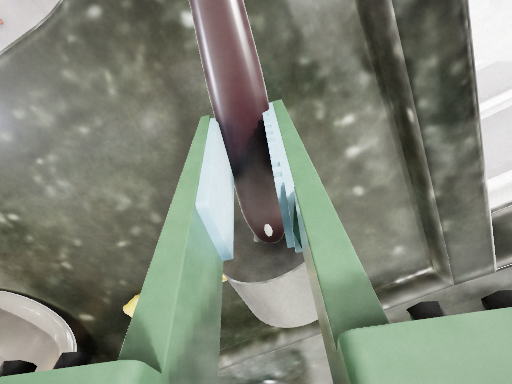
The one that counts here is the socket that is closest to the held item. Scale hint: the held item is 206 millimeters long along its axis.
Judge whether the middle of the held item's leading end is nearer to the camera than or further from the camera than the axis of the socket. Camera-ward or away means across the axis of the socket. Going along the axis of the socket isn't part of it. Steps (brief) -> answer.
Leading end at (272, 240), socket at (270, 231)
Gap along the axis ≈ 1.7 mm
Pushed straight in, it lands at (273, 243)
Its miss has a component of 11.4 px nearer to the camera
Scale that way ≈ 1.26 px/mm
Offset = 11.4 / 1.26 = 9.0 mm
Answer: Nearer
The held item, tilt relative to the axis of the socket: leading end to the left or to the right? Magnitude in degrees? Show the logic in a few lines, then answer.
Leading end at (272, 240)
50 mm back along its center line: (247, 138)
If it were straight, that would be at (217, 147)
The difference has a component of 30.4 px to the right
At about 2.7 px/mm, that's 30.4 / 2.7 = 11.3 mm
Its rear end leans asin(11.3 / 50) = 13° that way, so its leading end points to the left
Answer: 13° left
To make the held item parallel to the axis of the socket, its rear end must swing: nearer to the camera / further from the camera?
Further
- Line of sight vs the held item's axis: 49°
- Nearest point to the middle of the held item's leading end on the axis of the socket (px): (269, 229)
